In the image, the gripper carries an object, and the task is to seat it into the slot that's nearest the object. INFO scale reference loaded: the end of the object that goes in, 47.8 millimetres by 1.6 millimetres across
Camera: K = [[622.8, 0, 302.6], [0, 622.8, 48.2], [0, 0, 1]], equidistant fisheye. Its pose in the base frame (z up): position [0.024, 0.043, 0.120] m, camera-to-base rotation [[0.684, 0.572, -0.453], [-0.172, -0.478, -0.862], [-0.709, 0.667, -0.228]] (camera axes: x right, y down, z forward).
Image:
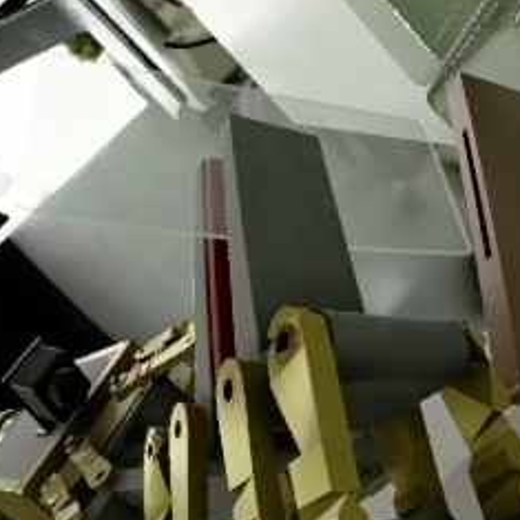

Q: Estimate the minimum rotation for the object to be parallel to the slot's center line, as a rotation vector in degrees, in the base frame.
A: [1, -9, 10]
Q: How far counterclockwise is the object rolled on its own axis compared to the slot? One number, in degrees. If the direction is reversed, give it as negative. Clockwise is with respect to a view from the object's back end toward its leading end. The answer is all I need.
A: -1
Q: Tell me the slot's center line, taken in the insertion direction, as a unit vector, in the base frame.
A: [0.74, -0.44, -0.51]
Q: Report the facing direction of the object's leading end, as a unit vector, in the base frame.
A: [0.57, -0.56, -0.60]
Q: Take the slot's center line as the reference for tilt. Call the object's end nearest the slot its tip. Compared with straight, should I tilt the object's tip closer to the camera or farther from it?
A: Closer to the camera.
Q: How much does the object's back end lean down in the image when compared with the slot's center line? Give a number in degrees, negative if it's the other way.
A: 7
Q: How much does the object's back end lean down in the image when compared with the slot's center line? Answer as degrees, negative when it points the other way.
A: 7
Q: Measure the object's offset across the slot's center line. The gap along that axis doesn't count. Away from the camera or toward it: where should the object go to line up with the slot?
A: Toward it
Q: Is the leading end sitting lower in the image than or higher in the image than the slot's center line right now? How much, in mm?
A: lower, 1 mm
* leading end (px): (445, 182)
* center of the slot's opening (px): (476, 188)
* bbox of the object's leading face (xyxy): [420, 119, 473, 255]
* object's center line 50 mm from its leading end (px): (280, 162)
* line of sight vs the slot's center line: 62 deg
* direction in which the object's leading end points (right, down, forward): [0.91, 0.20, 0.36]
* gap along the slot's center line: 9 mm
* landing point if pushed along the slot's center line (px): (472, 189)
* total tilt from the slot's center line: 13 deg
